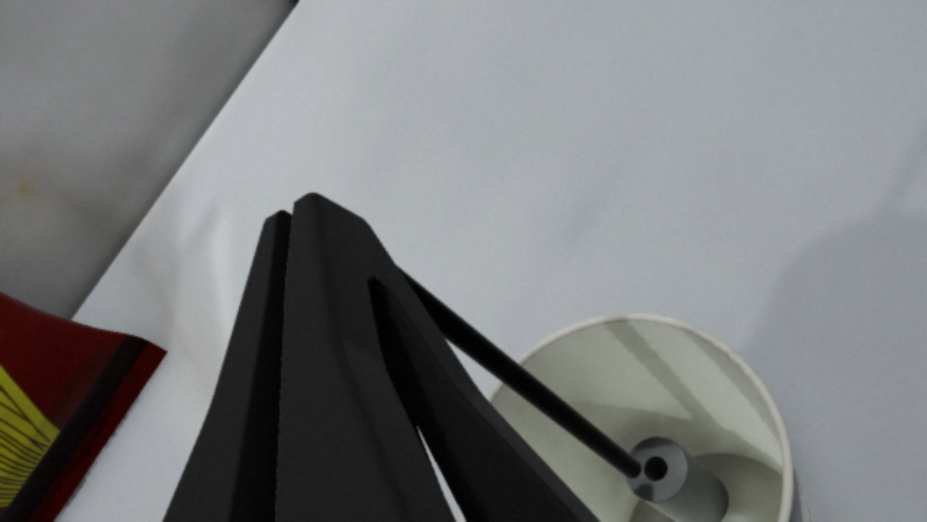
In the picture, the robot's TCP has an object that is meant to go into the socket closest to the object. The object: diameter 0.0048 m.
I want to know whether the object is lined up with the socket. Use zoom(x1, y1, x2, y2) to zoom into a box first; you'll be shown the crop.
zoom(580, 372, 730, 522)
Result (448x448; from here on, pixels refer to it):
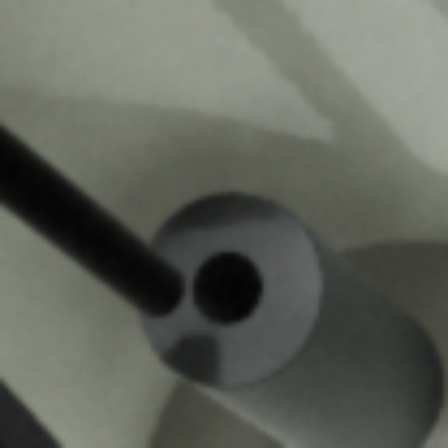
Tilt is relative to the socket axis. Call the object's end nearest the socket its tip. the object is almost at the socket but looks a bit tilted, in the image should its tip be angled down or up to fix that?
its tip should be angled up.
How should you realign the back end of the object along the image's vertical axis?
Tilt it down
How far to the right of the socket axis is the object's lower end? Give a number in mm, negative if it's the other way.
-2.3
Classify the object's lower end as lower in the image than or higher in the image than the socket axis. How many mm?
Lower, 2.5 mm
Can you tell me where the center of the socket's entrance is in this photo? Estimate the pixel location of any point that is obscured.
[227, 288]
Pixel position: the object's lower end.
[156, 288]
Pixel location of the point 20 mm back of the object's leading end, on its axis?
[50, 203]
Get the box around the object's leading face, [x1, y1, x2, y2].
[129, 259, 184, 318]
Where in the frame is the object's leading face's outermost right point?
[184, 283]
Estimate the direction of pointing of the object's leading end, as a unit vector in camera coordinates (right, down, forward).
[0.53, 0.48, 0.70]
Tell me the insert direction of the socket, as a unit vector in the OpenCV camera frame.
[0.50, 0.43, 0.75]
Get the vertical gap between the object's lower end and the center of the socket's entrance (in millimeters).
10.9 mm
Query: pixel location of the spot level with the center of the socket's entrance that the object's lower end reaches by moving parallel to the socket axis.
[204, 322]
